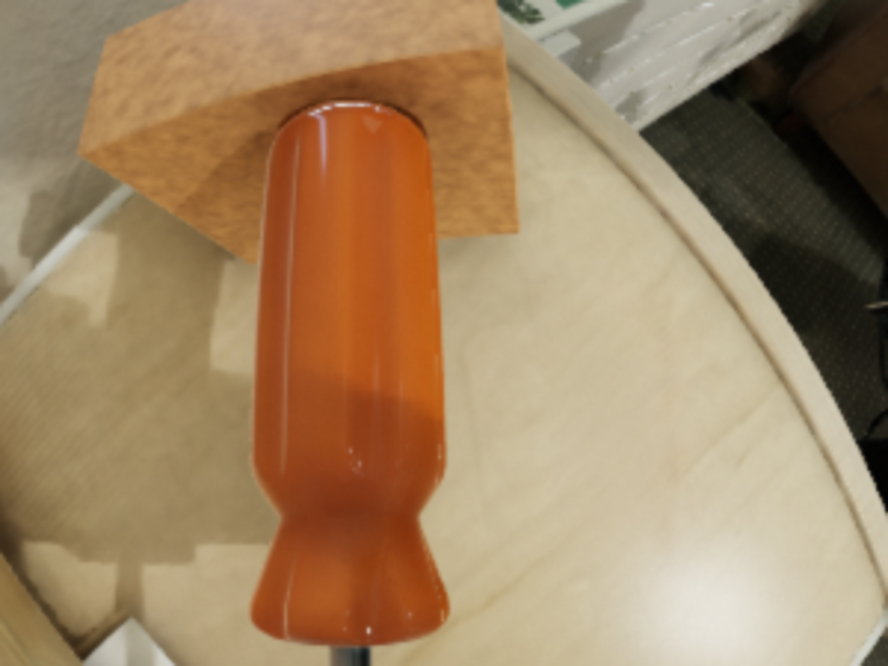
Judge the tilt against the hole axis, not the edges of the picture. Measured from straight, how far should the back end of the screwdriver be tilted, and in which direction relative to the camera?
8°, away from the camera
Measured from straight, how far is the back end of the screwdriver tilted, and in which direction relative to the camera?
8°, toward the camera
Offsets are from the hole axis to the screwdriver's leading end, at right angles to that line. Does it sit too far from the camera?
No.
